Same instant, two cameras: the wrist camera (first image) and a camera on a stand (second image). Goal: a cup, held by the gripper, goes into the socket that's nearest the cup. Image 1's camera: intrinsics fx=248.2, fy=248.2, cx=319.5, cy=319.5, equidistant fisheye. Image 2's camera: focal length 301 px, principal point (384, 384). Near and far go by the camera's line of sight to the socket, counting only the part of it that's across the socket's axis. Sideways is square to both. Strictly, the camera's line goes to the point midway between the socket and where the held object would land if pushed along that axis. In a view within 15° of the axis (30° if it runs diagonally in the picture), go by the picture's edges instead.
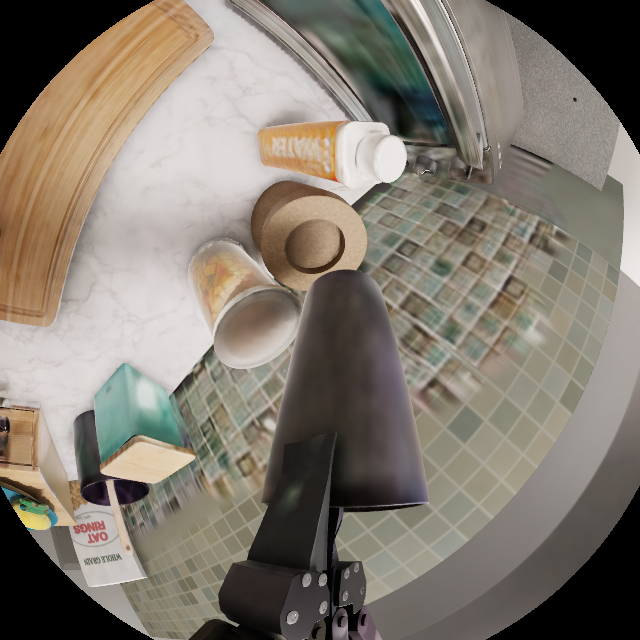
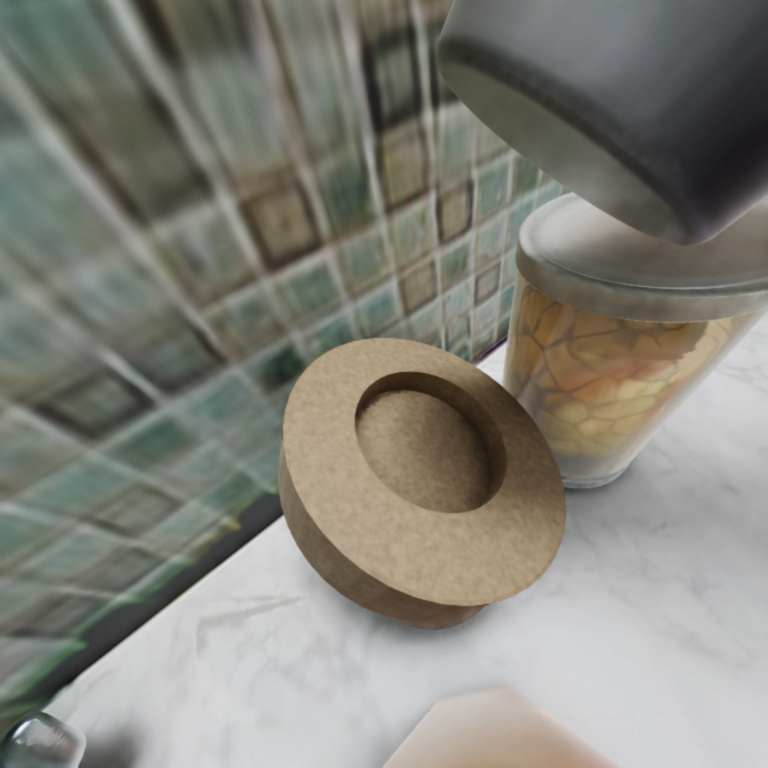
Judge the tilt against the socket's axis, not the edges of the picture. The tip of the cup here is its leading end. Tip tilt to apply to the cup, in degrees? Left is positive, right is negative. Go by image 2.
-8°
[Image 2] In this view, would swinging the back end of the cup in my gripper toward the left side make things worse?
No
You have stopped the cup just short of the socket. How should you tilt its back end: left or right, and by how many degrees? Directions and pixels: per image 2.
Left, 8°
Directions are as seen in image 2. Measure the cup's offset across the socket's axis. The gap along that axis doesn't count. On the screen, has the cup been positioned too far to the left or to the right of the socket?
It has been positioned too far to the left.
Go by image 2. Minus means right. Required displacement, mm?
-12.8 mm
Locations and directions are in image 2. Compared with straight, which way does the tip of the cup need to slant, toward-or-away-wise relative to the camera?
Away from the camera
